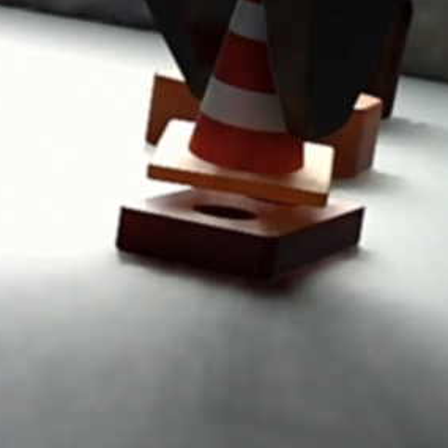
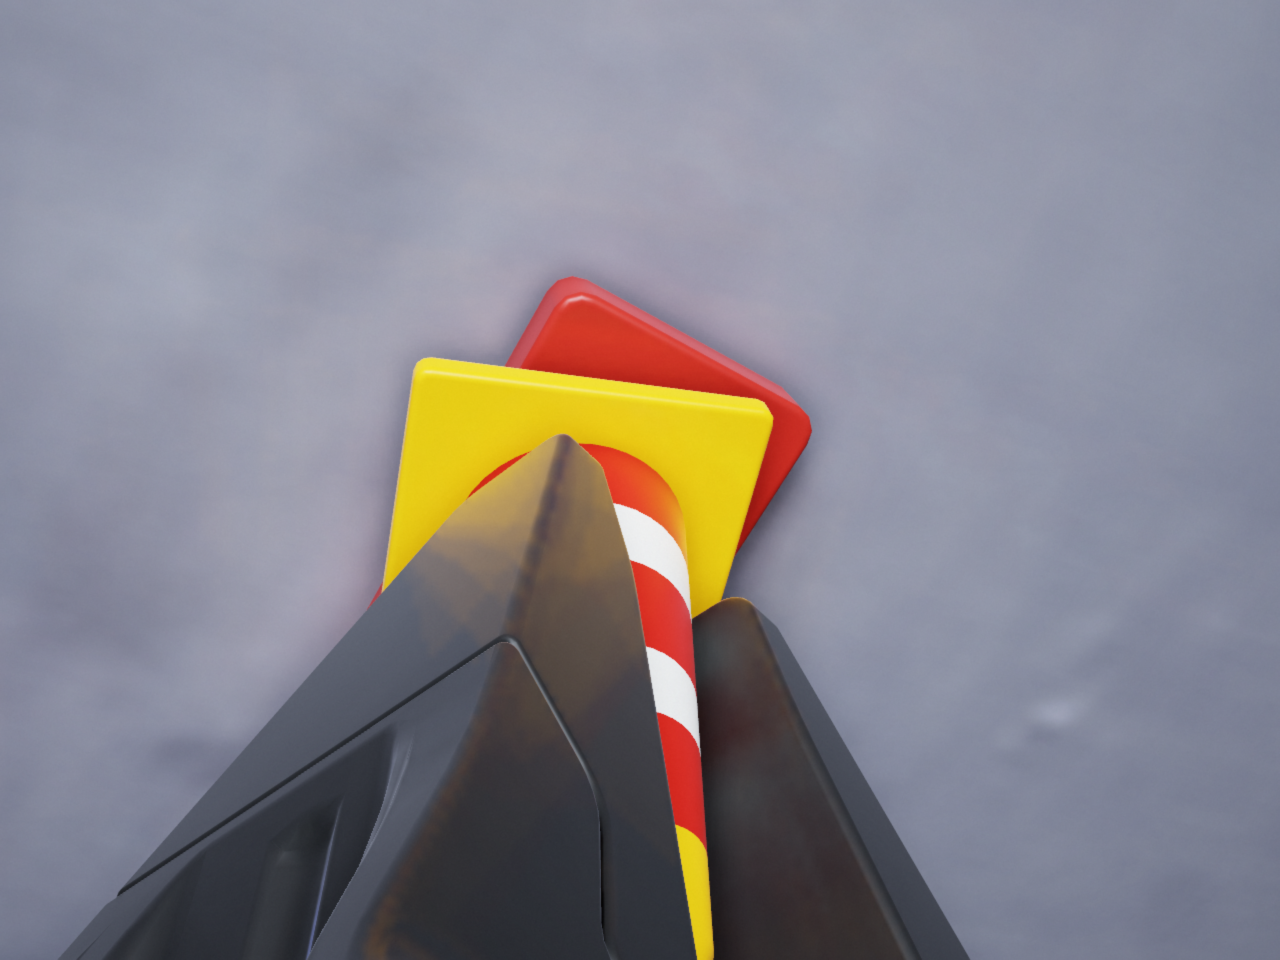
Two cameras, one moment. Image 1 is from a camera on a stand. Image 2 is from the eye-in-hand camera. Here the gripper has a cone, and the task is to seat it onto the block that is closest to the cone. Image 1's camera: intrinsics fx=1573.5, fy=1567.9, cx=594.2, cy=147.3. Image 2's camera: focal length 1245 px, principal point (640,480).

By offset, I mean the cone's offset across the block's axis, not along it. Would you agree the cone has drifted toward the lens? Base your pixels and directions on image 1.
No

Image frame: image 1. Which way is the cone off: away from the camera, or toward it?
away

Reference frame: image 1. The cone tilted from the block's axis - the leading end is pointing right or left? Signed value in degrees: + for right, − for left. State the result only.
-1.0

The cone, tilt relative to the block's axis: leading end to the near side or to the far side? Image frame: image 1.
Far side

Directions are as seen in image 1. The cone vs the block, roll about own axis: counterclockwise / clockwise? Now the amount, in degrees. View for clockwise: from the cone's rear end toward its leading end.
Counterclockwise, 19.1°

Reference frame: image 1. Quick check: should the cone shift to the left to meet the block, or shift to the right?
It should shift to the right.

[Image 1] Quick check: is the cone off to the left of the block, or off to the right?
It's off to the left.
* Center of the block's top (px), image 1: (251,204)
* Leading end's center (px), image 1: (244,170)
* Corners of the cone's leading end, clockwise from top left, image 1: (168,133), (332,161), (326,210), (144,180)
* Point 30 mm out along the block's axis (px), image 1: (279,21)
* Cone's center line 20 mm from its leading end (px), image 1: (264,53)
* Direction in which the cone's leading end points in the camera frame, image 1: [-0.21, 0.95, 0.24]
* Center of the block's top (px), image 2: (573,565)
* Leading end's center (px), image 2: (565,530)
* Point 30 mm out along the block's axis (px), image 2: (630,765)
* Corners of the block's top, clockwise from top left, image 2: (563,282), (822,419), (581,801), (329,708)
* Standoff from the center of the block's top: 4.6 mm
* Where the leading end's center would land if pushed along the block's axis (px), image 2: (559,508)
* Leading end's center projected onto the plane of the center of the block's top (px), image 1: (239,197)

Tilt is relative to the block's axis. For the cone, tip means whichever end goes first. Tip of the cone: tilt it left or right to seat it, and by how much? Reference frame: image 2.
Left by 1.9°

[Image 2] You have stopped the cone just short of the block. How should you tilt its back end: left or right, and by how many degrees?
Right, 1.9°

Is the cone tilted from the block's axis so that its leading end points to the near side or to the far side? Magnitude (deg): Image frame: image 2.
Near side, 7.4°

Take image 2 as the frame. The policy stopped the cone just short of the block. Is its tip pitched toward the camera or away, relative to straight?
Its tip is pitched toward the camera.
